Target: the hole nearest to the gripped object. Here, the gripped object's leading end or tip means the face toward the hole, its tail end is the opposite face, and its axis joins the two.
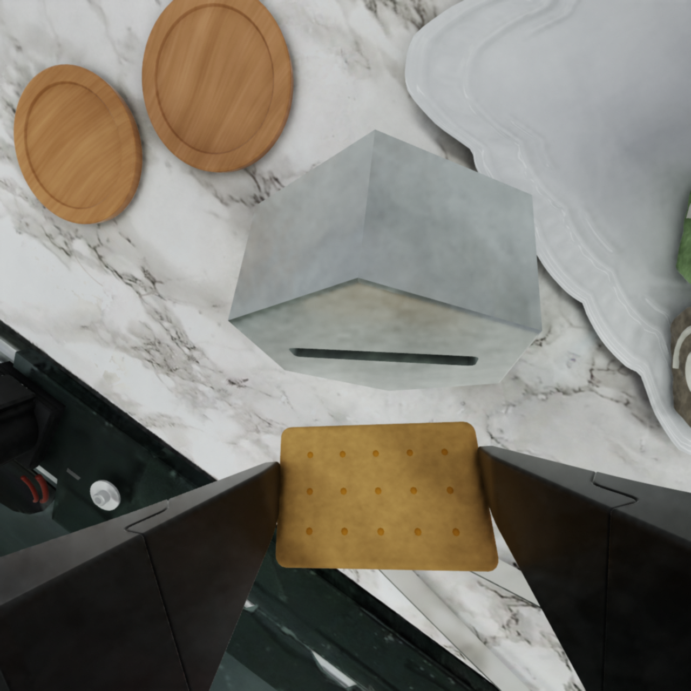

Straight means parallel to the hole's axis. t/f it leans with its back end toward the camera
true
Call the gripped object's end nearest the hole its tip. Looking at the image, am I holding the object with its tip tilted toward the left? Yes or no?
Yes
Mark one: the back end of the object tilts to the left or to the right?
right
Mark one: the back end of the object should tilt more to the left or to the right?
left
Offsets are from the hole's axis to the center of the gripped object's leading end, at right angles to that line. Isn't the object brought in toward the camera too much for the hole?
No
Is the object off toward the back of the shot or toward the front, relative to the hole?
Toward the back
